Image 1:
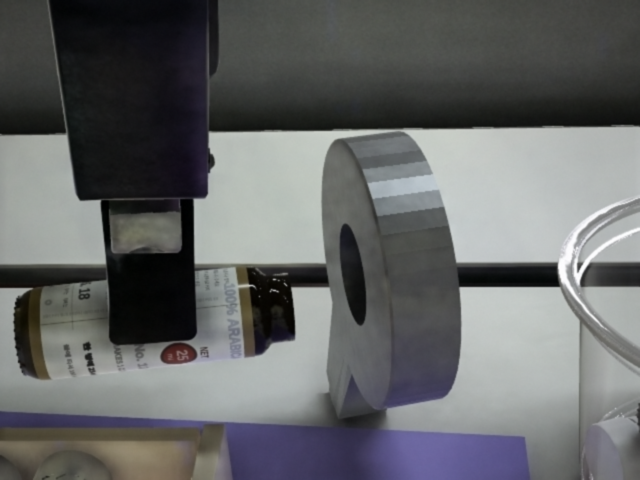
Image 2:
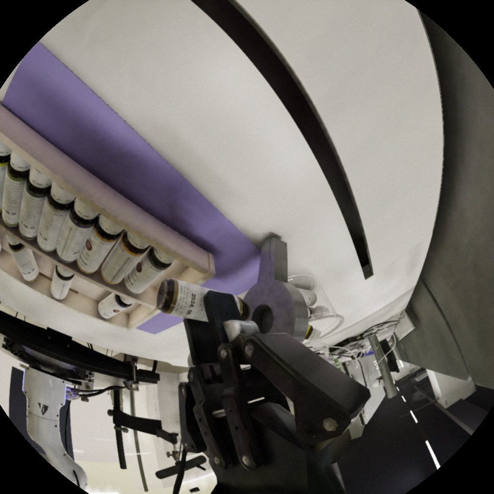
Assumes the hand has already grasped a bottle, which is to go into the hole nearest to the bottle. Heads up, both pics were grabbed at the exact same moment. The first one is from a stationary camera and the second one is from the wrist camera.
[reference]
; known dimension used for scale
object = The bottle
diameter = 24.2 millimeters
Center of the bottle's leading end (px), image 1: (290, 306)
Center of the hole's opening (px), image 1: (352, 274)
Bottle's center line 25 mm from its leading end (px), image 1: (197, 316)
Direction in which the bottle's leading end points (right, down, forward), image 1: [0.99, -0.10, 0.12]
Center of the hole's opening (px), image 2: (261, 319)
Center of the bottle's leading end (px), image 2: (243, 312)
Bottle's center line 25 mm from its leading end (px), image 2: (218, 307)
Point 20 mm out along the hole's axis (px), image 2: (243, 317)
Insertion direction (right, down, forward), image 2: [0.79, 0.30, 0.54]
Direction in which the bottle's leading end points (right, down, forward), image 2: [0.74, 0.33, 0.58]
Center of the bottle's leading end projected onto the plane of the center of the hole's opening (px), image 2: (259, 314)
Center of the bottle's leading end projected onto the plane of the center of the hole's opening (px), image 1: (354, 296)

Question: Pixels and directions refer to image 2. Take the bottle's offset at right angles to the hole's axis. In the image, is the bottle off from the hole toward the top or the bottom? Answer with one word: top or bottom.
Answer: top

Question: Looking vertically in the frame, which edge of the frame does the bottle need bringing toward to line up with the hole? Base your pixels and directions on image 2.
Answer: The bottom edge

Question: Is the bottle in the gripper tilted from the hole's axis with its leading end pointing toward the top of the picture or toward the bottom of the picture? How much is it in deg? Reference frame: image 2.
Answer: 2° down

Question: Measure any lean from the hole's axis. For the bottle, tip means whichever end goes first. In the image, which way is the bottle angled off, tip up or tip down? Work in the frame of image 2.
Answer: Tip down

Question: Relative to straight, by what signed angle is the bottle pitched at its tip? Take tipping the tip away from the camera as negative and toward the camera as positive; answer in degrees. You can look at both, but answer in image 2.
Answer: -4°

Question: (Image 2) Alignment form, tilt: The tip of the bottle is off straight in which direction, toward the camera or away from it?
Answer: The tip is off straight by 4° away from the camera.

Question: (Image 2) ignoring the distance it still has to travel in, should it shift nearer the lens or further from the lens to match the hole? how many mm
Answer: nearer the lens, 4 mm

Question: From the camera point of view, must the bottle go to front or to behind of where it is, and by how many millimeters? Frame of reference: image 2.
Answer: To front, 4 mm

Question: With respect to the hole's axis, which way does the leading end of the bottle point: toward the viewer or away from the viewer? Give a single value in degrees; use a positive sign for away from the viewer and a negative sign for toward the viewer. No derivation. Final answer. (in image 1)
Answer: -3

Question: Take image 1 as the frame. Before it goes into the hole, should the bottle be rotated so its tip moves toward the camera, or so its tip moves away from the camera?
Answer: It should be rotated so its tip moves away from the camera.
